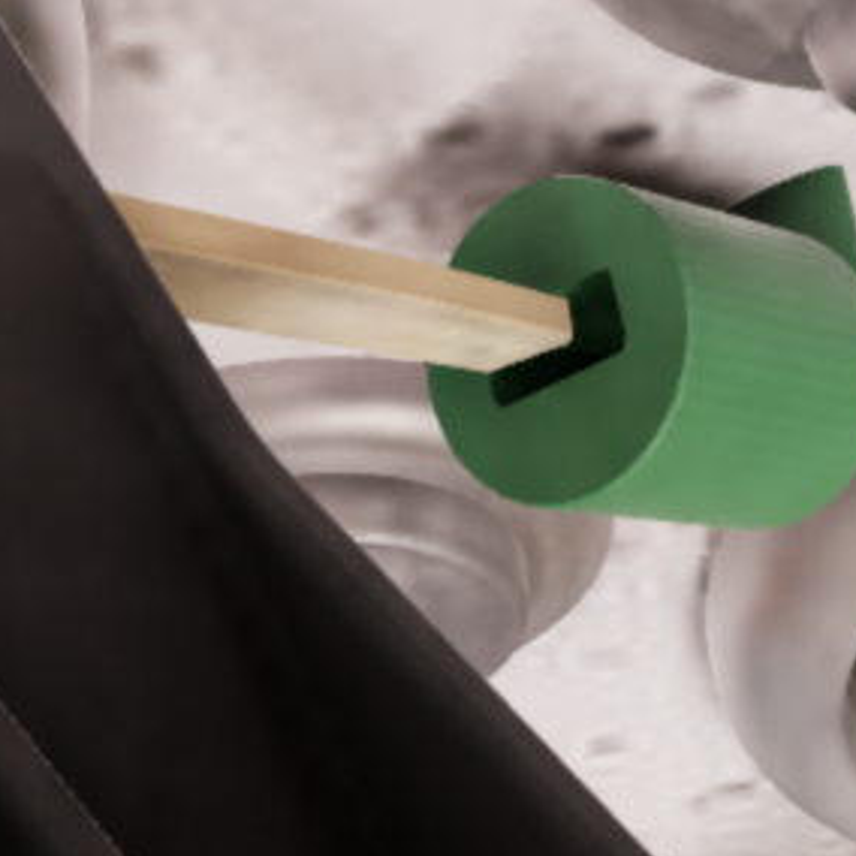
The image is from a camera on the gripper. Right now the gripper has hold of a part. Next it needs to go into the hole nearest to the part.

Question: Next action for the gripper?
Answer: Turn the part 5° counterclockwise, as seen from its tail end. Then guide it straight in.
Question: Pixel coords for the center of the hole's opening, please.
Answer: (551, 339)
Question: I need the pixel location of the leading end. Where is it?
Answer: (525, 337)
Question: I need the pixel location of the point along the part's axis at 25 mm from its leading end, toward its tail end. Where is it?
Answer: (247, 280)
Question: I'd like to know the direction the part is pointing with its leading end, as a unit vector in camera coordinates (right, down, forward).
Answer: [0.62, 0.16, 0.77]
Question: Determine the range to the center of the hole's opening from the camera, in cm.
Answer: 15.9 cm
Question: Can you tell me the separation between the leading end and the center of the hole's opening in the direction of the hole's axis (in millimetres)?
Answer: 2.9 mm
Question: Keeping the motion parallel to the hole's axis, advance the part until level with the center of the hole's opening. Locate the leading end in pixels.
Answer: (553, 342)
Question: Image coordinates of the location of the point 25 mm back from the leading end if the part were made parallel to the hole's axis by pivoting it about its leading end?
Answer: (246, 283)
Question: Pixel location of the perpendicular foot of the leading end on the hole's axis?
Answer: (523, 333)
